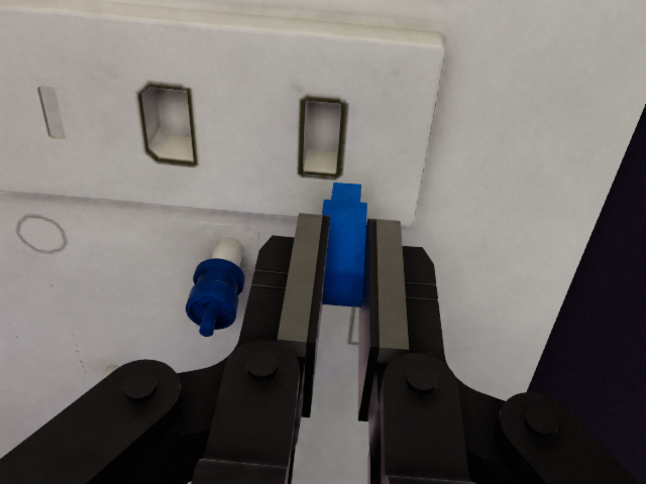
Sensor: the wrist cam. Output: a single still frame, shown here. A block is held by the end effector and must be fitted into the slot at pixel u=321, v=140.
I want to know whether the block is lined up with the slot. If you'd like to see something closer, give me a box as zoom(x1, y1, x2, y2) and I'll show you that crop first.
zoom(190, 20, 460, 290)
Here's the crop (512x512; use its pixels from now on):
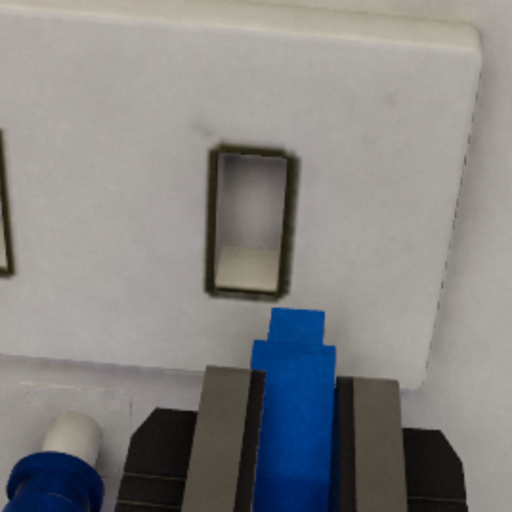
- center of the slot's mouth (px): [248, 227]
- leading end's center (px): [296, 367]
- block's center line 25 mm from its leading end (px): [286, 506]
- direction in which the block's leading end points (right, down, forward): [0.07, -0.64, 0.76]
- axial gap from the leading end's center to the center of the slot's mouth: 12.8 mm
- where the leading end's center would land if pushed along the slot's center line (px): [300, 307]
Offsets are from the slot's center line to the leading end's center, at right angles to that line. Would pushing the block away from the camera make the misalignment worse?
Yes
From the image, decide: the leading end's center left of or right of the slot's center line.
right
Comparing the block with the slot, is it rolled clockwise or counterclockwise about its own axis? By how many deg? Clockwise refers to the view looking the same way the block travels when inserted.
counterclockwise, 3 degrees
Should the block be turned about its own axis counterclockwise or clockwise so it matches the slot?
clockwise
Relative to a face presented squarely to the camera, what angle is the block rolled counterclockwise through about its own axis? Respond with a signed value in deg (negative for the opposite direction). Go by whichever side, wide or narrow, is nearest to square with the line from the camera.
+2
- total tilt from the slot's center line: 0 degrees
